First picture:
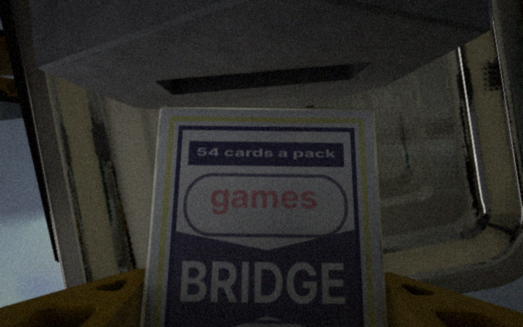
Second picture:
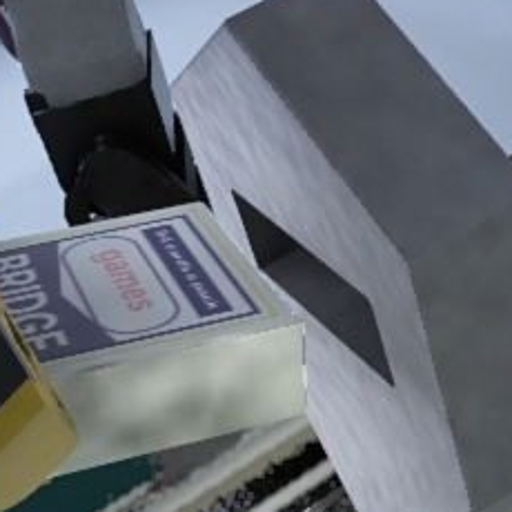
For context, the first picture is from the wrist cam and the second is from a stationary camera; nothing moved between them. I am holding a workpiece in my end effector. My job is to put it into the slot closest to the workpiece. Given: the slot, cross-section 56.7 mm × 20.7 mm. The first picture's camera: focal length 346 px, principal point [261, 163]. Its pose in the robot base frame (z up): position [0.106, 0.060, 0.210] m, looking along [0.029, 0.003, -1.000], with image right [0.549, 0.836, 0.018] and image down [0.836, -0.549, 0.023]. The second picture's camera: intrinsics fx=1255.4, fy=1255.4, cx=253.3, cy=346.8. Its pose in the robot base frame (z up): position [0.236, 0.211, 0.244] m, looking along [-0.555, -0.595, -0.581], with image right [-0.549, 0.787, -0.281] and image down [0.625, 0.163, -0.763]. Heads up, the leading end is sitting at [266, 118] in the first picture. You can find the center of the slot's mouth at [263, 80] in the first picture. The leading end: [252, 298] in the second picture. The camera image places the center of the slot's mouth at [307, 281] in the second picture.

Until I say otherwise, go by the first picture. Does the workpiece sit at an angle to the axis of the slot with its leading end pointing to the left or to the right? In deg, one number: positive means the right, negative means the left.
5

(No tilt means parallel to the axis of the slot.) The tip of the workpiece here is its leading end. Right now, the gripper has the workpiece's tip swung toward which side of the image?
Right

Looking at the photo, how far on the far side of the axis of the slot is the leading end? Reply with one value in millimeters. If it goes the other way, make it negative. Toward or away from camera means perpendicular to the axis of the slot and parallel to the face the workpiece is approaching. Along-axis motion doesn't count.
-2.5

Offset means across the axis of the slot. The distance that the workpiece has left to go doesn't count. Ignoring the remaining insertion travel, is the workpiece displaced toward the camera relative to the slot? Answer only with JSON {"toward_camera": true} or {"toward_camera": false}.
{"toward_camera": true}

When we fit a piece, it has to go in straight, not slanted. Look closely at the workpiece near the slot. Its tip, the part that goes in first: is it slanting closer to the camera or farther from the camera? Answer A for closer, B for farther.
B

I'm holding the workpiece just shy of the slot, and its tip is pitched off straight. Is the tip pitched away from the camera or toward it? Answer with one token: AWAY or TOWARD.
AWAY
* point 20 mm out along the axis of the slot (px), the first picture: [269, 149]
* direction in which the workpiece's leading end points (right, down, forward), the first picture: [0.01, -0.97, 0.23]
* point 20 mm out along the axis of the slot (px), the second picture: [217, 330]
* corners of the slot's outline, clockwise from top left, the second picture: [229, 186], [370, 299], [396, 390], [257, 267]
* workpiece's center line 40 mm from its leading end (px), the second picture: [44, 345]
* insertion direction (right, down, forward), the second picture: [0.86, -0.47, 0.21]
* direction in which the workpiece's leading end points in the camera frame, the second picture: [0.94, -0.22, 0.26]
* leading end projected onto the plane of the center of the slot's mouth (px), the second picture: [303, 271]
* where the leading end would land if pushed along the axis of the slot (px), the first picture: [262, 78]

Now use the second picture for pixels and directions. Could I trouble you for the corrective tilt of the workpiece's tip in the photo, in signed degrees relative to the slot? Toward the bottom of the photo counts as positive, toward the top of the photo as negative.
-15°
